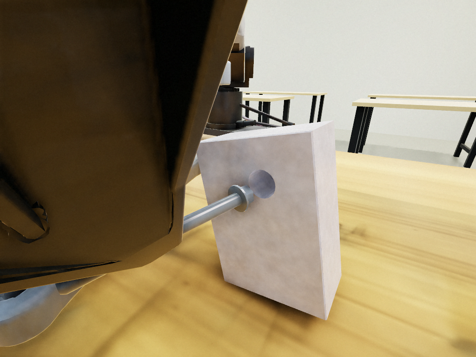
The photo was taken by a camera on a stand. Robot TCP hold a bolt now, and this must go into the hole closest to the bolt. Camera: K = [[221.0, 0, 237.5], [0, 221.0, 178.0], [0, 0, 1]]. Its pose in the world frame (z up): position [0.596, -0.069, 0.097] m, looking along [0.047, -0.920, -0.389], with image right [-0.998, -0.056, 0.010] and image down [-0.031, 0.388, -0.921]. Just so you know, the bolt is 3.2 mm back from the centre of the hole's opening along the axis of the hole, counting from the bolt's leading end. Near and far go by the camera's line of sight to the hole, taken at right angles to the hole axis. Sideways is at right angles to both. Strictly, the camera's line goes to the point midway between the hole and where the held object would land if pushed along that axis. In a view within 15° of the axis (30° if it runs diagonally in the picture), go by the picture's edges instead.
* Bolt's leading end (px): [248, 193]
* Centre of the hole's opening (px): [261, 184]
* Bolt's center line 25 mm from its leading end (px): [193, 220]
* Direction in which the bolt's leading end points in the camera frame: [0.73, -0.30, 0.62]
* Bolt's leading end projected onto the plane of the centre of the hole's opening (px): [252, 190]
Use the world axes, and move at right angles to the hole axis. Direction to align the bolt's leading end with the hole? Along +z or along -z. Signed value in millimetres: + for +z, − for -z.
3.7
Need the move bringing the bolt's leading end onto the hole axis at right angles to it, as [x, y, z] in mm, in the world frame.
[-3.2, 1.9, 3.7]
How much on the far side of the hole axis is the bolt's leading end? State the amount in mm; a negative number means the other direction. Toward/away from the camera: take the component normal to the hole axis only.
5.3
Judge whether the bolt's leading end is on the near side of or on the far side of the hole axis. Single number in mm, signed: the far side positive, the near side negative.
5.3
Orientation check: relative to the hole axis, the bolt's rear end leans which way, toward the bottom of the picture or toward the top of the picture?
Up
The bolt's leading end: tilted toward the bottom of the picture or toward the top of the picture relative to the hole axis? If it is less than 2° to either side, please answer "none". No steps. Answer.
Down
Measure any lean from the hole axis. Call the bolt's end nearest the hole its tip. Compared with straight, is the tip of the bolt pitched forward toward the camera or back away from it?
The tip is pitched forward toward the camera.
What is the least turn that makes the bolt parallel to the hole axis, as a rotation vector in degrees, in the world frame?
[2, -1, 12]
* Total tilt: 12°
